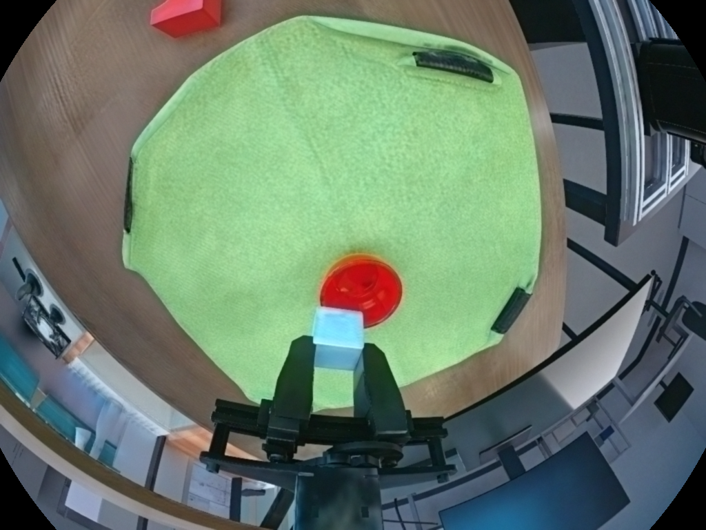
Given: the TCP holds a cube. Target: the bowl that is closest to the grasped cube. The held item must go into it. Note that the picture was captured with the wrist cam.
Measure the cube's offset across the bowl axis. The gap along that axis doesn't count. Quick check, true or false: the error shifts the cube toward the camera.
False
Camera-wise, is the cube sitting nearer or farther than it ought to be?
farther
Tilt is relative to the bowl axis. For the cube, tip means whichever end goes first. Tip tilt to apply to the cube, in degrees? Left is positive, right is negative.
+10°
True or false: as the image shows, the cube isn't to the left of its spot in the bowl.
False
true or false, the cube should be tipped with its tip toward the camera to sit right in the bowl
false
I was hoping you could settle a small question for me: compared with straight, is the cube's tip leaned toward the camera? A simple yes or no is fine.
Yes
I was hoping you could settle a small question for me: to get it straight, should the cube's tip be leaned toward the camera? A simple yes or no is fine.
No
